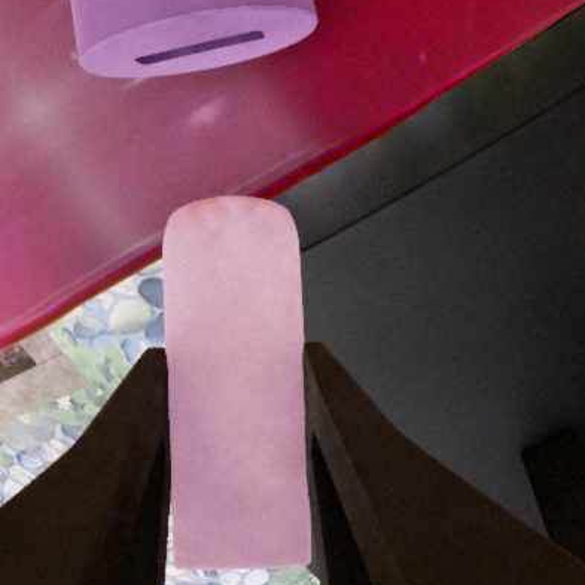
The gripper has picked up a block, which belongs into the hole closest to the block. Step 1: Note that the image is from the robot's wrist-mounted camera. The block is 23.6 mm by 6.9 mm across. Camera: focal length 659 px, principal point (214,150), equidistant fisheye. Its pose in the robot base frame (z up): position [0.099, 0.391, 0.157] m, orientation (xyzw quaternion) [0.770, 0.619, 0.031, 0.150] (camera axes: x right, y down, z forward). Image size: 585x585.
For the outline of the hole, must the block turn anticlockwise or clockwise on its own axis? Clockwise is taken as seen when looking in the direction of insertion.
Anticlockwise
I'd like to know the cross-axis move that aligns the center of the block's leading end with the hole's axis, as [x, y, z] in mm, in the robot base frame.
[0.8, -0.8, -2.5]
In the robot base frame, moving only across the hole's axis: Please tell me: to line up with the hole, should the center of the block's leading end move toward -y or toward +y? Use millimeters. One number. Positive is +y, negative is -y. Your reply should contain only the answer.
-0.8
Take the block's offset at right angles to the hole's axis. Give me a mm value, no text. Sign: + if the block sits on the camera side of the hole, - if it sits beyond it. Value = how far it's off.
2.7
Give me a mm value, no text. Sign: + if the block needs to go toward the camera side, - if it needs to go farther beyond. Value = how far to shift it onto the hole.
-2.7
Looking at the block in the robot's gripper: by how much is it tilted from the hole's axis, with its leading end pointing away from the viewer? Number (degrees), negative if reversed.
12
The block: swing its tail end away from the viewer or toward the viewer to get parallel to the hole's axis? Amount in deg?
Away, 12°
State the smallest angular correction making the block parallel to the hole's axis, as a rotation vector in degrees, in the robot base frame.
[-2, 13, 5]
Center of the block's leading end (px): (228,198)
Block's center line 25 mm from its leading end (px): (234,339)
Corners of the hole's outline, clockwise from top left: (131,59), (260,29), (266,37), (144,65)
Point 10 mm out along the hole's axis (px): (209,100)
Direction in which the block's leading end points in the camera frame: [-0.04, -0.96, 0.27]
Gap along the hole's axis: 28.3 mm
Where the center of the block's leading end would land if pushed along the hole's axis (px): (200,44)
